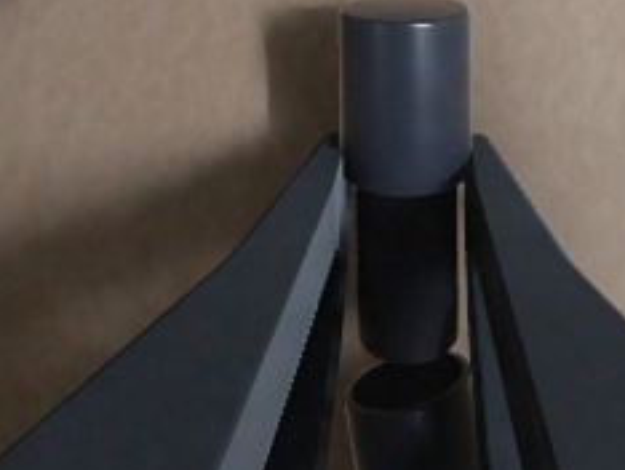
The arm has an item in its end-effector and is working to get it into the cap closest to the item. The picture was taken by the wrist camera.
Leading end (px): (408, 329)
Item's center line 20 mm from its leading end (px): (406, 181)

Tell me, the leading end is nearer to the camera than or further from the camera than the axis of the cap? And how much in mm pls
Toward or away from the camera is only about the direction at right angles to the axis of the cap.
Nearer, 2.9 mm

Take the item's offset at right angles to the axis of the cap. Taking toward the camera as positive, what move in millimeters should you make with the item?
-2.9 mm

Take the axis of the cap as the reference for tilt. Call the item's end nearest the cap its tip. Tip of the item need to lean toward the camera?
Yes

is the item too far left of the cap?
no

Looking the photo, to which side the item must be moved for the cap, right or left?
Left

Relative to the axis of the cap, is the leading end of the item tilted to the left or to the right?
Left

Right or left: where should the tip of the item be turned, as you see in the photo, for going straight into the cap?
right
